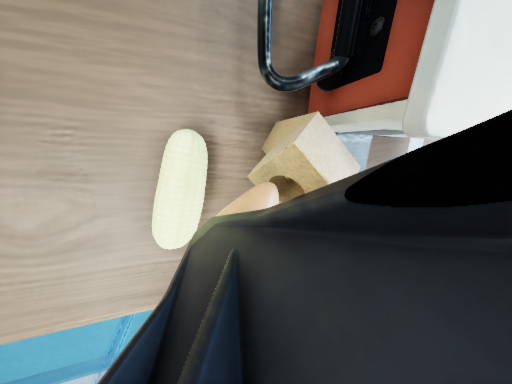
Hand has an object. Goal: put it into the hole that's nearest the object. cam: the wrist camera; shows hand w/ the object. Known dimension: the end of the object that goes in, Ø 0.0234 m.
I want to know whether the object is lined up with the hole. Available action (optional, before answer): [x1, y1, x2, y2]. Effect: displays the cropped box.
[200, 80, 340, 220]
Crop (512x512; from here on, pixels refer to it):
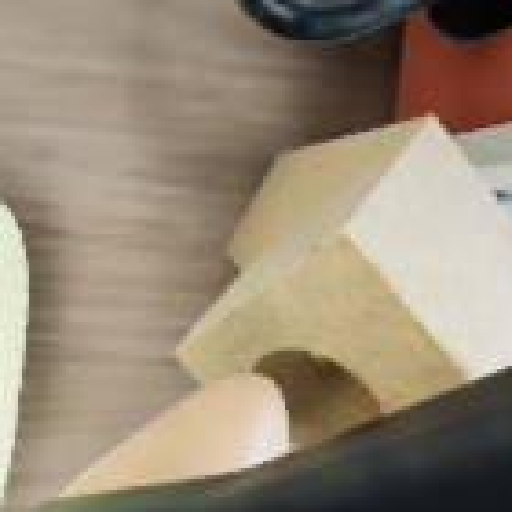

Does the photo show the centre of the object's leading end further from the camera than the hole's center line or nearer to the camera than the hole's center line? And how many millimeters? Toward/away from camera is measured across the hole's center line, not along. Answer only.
12.5 mm nearer

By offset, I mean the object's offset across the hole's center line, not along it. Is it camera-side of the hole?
Yes.

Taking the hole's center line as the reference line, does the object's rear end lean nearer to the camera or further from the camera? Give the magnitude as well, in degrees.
9° further

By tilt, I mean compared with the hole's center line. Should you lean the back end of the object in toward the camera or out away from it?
toward
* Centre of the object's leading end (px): [264, 381]
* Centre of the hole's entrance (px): [313, 407]
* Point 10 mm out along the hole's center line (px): [287, 449]
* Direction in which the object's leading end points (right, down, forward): [0.49, -0.77, 0.41]
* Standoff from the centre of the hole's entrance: 11.1 mm
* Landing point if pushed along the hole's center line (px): [298, 335]
